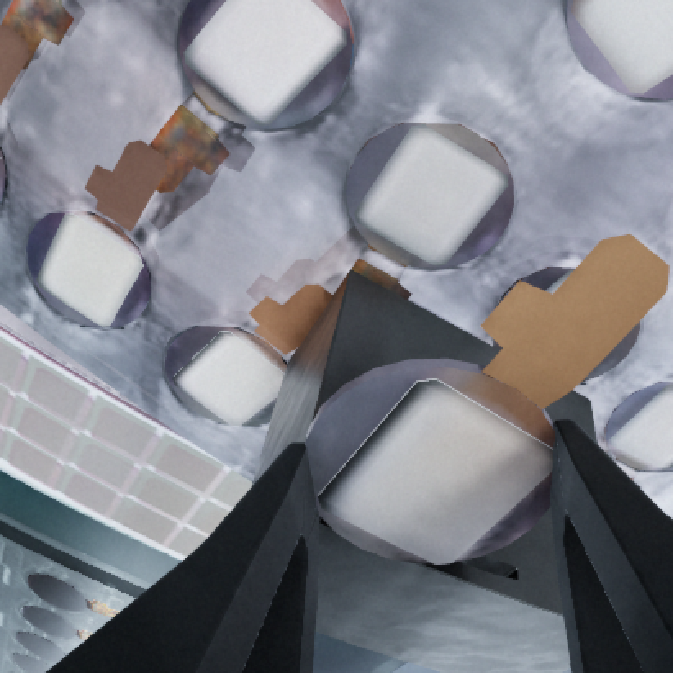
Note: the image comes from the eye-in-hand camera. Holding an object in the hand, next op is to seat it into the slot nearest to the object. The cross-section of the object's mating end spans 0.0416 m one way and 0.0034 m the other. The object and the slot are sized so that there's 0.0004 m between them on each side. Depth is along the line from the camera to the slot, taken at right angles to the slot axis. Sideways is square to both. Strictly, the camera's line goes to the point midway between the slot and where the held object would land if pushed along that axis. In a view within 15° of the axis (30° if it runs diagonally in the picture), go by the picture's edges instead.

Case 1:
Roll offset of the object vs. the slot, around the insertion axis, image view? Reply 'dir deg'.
cw 1.6

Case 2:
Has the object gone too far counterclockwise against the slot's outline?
No

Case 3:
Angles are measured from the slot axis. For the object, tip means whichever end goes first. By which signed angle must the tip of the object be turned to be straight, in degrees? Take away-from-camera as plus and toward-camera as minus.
+6.9°

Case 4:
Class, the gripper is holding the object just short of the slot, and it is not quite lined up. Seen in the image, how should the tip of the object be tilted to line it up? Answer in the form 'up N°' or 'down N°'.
up 2.5°

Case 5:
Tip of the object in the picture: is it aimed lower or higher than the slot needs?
lower

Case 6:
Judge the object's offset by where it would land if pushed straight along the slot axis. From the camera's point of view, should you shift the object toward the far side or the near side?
The far side

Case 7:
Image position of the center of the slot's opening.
(434, 543)

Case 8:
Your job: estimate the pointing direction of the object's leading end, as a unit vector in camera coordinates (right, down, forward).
[-0.58, 0.70, 0.41]

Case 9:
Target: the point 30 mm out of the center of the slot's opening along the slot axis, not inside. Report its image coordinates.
(525, 462)

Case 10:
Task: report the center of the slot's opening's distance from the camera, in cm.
14.8 cm

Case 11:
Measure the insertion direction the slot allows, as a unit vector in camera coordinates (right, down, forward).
[-0.56, 0.64, 0.53]

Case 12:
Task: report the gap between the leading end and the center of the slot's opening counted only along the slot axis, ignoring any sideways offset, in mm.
6.7 mm

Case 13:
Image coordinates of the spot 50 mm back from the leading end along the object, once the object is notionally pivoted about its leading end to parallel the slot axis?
(544, 369)

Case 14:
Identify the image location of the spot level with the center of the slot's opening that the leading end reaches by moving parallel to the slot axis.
(348, 562)
